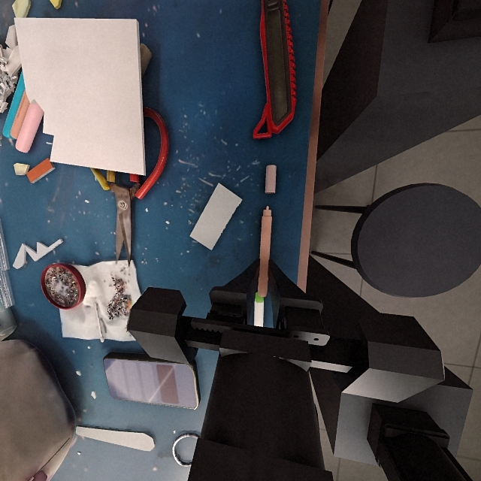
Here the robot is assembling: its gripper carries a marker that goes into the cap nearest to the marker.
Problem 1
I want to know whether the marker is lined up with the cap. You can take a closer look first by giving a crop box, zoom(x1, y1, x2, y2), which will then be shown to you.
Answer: zoom(230, 170, 330, 270)
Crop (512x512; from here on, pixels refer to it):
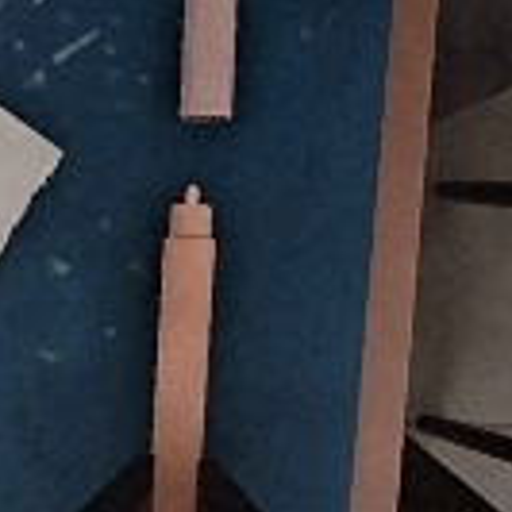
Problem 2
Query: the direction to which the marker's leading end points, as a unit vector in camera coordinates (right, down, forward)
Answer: [0.05, -1.00, -0.04]
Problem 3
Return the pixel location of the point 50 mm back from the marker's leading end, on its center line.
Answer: (179, 407)
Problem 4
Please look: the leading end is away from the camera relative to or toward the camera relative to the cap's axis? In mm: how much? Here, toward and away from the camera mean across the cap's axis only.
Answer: Hard to tell from this view: probably between 18.0 mm toward and 5.0 mm away. I'd look again from closer, or from another side.
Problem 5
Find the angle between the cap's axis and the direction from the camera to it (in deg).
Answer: 82°
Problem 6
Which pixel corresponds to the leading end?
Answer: (192, 185)
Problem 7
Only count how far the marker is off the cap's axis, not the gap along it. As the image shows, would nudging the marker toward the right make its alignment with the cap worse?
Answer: No
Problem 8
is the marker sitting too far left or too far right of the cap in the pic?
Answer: too far left
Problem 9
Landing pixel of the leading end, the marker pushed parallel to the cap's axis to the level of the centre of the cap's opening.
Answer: (195, 117)
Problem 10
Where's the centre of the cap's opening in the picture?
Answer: (205, 119)
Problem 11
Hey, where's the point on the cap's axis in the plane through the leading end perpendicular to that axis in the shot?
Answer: (202, 186)
